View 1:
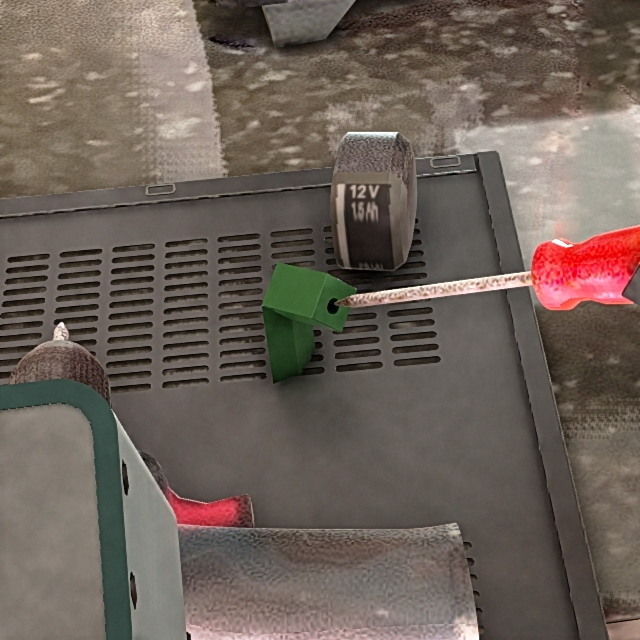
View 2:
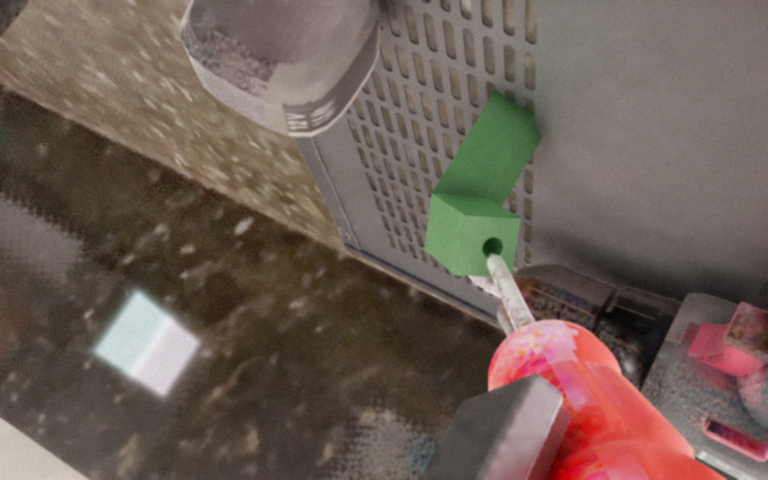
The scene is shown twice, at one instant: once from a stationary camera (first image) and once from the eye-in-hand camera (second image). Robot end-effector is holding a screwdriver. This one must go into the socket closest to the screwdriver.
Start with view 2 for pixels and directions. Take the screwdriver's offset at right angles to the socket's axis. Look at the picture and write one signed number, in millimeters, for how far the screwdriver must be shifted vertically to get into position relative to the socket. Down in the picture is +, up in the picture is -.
-2 mm

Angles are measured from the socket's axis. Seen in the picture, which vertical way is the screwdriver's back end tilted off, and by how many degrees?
Up, 2.4°

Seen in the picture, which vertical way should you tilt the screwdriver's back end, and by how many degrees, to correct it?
Down, 2.4°

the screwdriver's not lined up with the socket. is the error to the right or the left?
to the left

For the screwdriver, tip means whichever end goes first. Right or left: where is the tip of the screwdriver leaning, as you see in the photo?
right

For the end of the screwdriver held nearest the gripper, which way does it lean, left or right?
left

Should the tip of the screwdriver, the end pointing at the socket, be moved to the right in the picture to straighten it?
No
